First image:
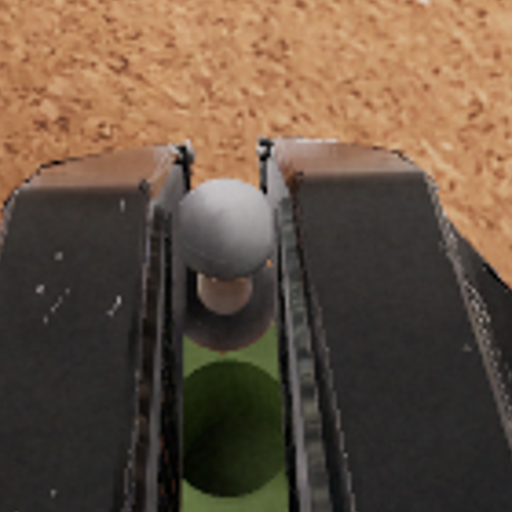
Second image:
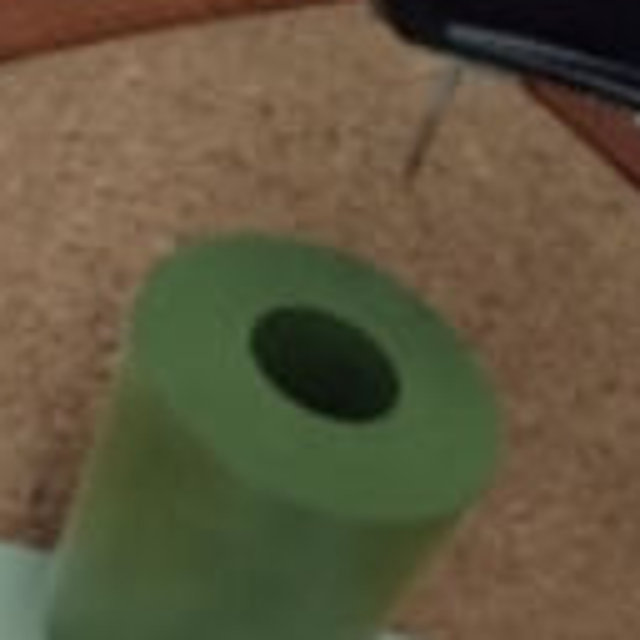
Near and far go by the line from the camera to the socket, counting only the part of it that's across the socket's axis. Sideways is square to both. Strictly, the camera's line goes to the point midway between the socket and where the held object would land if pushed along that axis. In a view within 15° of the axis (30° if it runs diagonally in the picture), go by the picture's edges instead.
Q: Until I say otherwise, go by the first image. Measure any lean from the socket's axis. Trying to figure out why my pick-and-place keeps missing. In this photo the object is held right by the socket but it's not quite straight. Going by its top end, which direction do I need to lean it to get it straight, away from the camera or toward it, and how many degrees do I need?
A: Away from the camera, 3°
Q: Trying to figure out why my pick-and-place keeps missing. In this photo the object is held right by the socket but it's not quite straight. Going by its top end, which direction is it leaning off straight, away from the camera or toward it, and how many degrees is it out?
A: Toward the camera, 3°
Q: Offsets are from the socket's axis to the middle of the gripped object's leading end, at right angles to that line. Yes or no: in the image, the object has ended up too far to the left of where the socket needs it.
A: No
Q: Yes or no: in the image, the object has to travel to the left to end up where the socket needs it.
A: Yes
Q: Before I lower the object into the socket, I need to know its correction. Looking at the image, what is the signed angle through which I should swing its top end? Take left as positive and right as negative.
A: 5°
